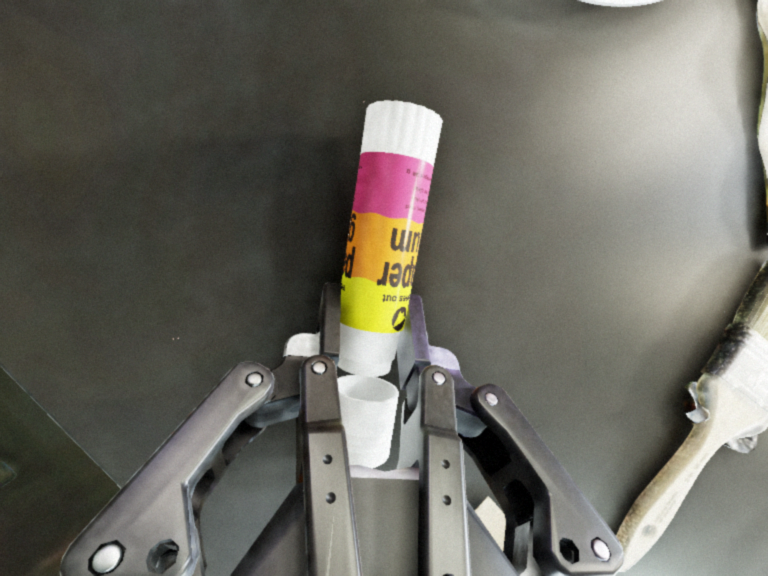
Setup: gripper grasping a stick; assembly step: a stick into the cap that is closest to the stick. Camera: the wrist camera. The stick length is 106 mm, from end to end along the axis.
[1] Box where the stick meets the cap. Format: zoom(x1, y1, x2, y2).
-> zoom(200, 140, 590, 530)
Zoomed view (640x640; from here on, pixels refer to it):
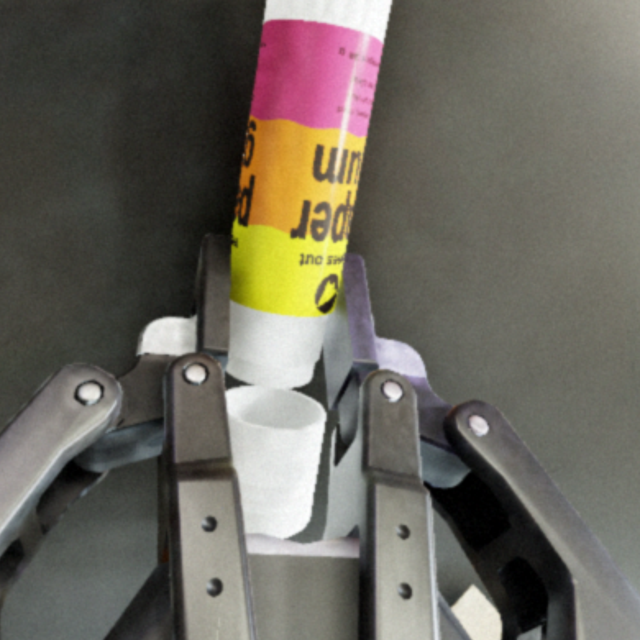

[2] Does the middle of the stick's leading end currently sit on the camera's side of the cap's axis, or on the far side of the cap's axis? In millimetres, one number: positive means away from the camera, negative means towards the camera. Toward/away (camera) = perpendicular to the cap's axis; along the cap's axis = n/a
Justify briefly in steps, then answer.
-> Leading end at [267, 370], cap at [271, 406]
Gap along the axis ≈ 9.9 mm
Pushed straight in, it lands at [262, 405]
Its miss has a component of 0.3 px towards the camera
Scale that way ≈ 1.42 px/mm
Offset = 0.3 / 1.42 = 0.2 mm
Answer: -0.2

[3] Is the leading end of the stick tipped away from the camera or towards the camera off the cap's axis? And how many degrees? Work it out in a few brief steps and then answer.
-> If it were straight, the stick would be seen about 71° from end-on
It's seen about 68° from end-on
Its back end leans 71 - 68 = 3° towards the camera, so its leading end points away from the camera
Answer: 3° away

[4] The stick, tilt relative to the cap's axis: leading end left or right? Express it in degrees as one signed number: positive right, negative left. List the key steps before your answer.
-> Leading end at [267, 370]
50 mm back along its center line: [297, 189]
If it were straight, that would be at [293, 188]
The difference has a component of 4.5 px right
At about 3.82 px/mm, that's 4.5 / 3.82 = 1.2 mm
Its back end leans asin(1.2 / 50) = 1° that way, so its leading end points left
Answer: -1

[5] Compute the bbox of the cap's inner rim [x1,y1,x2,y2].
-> [221, 386, 321, 428]

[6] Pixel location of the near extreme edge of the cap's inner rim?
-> [269, 427]

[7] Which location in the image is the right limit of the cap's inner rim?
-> [322, 412]

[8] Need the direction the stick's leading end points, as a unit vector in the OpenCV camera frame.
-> [-0.17, 0.97, 0.16]

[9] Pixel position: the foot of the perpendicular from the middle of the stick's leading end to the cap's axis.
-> [276, 371]
